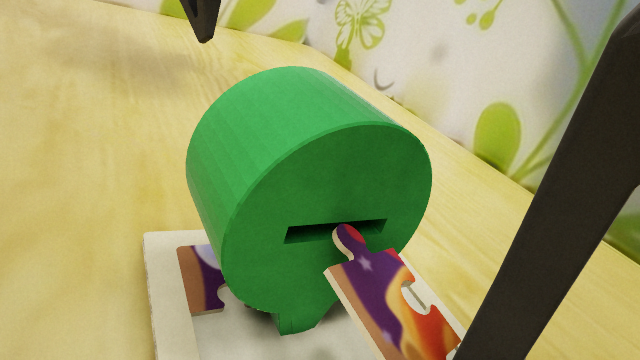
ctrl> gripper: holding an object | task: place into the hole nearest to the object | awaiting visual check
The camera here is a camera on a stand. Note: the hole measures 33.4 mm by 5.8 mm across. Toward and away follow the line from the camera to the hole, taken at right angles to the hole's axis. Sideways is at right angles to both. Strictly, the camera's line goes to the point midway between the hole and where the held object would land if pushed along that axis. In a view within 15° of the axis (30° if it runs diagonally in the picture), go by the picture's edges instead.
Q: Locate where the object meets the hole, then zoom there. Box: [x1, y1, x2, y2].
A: [230, 120, 470, 360]
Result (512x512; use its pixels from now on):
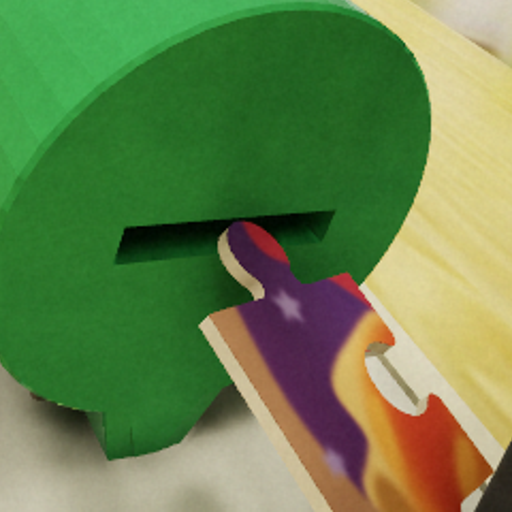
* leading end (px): (233, 226)
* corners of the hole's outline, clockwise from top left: (124, 227), (336, 209), (321, 242), (112, 265)
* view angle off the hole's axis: 53 deg
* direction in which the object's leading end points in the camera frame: [-0.52, -0.74, 0.42]
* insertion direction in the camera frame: [-0.46, -0.54, 0.71]
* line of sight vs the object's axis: 72 deg
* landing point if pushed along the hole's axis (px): (227, 218)
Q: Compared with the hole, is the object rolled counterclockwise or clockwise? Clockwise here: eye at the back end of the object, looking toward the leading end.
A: clockwise
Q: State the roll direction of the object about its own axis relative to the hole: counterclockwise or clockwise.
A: clockwise
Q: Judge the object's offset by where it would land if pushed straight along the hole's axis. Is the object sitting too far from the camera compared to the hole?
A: No
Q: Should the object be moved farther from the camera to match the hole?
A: Yes
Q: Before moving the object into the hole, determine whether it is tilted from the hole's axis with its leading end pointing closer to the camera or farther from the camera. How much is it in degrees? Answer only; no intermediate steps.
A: closer, 20 deg
